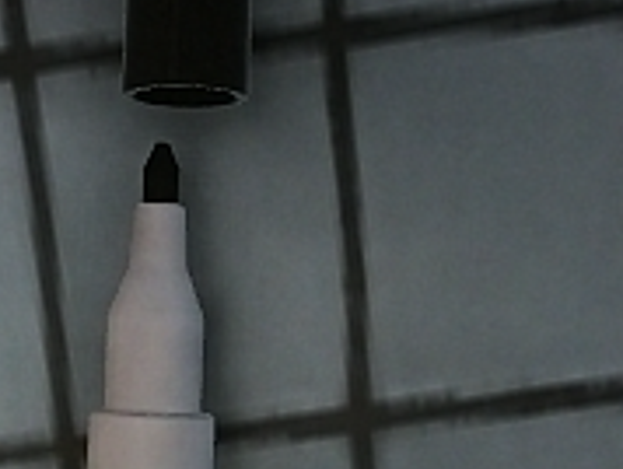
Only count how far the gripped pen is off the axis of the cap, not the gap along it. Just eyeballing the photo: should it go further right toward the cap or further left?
It should go further right.
